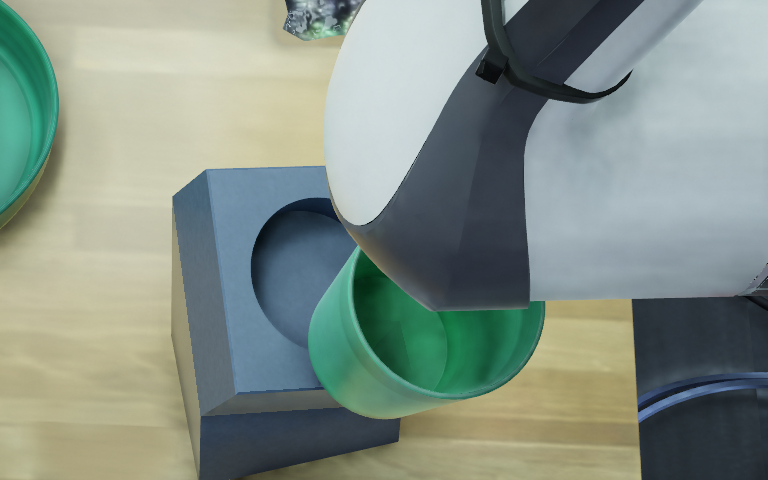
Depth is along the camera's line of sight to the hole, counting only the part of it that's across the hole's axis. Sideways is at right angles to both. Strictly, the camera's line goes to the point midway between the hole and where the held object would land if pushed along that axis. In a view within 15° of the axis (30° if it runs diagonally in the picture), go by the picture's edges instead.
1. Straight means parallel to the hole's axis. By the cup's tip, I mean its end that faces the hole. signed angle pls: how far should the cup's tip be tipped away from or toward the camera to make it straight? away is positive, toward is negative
-6°
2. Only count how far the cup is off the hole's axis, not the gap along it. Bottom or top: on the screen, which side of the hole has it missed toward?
bottom
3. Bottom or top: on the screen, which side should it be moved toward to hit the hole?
top
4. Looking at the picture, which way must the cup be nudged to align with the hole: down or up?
Up
